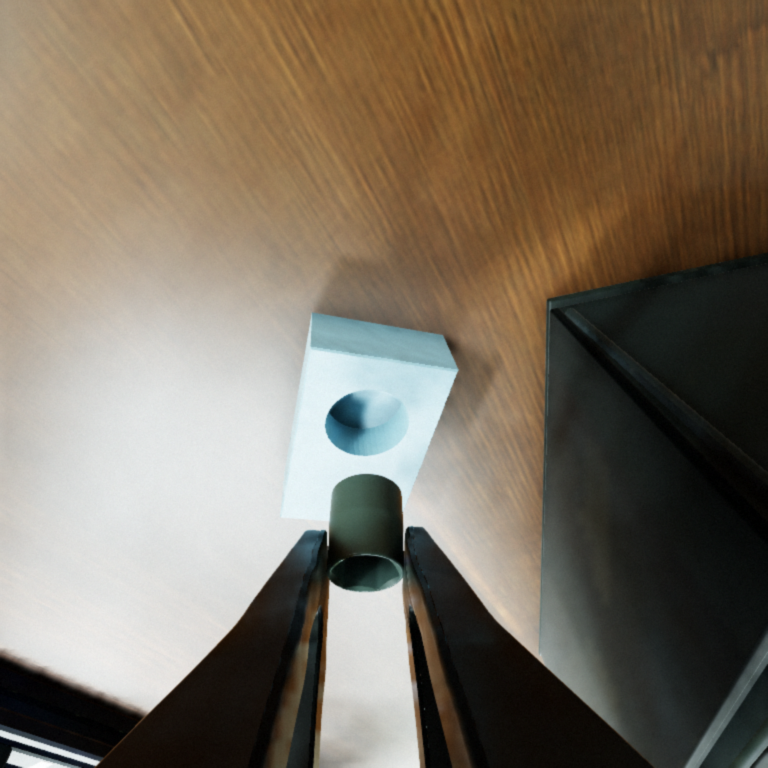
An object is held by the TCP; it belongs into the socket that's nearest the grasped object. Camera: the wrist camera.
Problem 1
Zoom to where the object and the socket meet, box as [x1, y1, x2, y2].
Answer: [160, 240, 490, 570]
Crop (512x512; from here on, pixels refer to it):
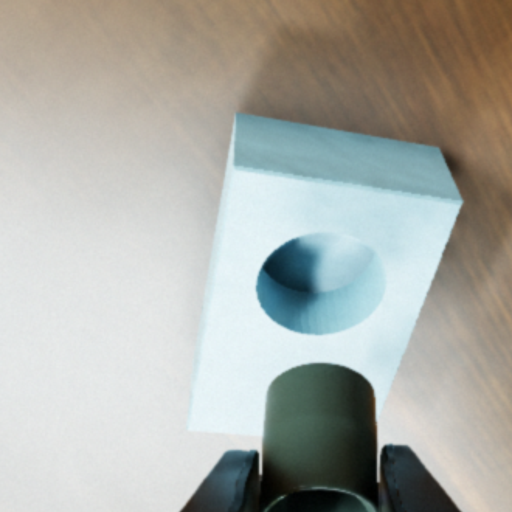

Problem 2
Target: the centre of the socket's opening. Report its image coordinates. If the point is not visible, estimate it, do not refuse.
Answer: [322, 286]

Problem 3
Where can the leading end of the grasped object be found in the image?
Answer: [320, 395]

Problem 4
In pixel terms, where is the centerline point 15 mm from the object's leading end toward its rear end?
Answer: [319, 489]

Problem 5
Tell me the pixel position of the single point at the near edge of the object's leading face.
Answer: [315, 360]

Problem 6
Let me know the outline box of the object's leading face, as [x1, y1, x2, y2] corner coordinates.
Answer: [266, 360, 374, 427]

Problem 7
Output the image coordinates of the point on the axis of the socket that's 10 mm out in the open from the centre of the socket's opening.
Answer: [327, 327]

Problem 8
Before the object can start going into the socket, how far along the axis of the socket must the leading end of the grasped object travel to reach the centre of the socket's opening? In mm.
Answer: 17.8 mm

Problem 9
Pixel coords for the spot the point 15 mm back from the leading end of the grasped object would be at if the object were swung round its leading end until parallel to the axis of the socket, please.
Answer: [329, 482]

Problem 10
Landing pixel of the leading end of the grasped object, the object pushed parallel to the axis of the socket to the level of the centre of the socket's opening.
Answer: [312, 315]

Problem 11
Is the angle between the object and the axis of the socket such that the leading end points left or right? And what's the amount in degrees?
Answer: Right, 5°

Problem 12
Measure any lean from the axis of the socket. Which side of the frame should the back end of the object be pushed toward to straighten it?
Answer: Right

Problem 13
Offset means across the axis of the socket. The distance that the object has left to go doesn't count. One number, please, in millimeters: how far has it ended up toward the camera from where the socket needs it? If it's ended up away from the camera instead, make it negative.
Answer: -6.0 mm

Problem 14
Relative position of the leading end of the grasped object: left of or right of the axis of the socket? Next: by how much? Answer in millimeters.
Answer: Left, 2.1 mm

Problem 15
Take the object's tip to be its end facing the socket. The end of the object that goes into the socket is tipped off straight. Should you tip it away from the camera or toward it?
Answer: away
